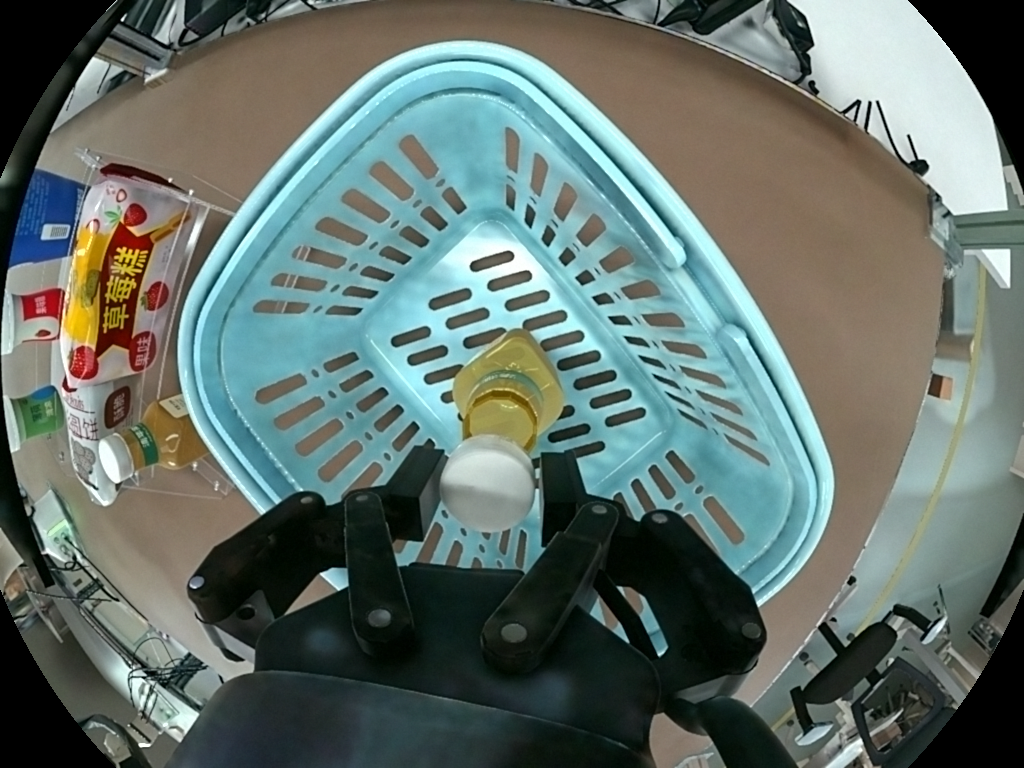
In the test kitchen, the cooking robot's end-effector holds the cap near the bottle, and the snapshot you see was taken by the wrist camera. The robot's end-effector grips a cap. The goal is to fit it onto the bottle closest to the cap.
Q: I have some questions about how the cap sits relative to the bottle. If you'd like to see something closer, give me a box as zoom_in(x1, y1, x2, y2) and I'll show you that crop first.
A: zoom_in(410, 340, 610, 540)
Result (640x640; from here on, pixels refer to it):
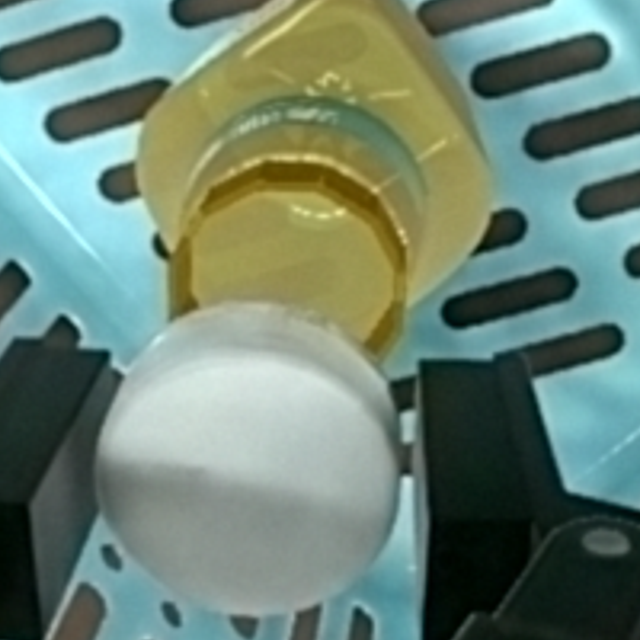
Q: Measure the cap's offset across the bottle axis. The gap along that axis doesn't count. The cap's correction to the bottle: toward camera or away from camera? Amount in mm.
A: Toward camera, 18.3 mm.
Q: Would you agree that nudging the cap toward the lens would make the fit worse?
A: No
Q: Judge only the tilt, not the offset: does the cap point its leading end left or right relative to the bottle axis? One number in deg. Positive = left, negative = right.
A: 0
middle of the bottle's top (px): (285, 297)
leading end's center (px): (257, 434)
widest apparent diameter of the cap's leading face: 287 px
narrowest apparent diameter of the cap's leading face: 254 px
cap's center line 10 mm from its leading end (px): (250, 467)
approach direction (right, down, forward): [0.05, -0.20, 0.98]
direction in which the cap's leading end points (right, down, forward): [0.04, -0.21, 0.98]
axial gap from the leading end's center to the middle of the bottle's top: 5.0 mm
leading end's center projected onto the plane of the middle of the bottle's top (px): (261, 418)
